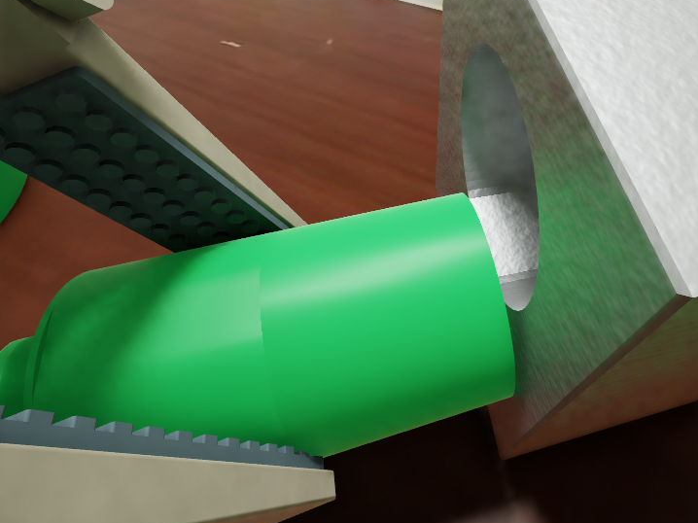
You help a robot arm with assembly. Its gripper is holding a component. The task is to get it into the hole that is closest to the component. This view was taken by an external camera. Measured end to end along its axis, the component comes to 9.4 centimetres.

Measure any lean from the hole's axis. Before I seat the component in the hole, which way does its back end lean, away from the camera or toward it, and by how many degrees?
Away from the camera, by 2 degrees.
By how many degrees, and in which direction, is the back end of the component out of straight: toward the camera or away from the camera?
2°, away from the camera
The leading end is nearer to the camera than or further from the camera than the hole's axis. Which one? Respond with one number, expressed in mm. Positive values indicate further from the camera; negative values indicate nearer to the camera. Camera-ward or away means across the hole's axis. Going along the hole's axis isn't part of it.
17.3
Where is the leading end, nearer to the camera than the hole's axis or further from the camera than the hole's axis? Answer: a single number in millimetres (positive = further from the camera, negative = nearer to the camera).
17.3
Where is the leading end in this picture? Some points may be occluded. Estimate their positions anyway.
x=481, y=291
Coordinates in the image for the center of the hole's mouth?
x=491, y=178
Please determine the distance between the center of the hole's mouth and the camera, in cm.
8.5 cm
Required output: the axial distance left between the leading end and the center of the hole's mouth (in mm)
1.8 mm
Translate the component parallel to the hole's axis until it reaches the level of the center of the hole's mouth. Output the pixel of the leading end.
x=490, y=289
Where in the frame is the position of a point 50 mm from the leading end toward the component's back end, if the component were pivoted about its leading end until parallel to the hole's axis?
x=216, y=346
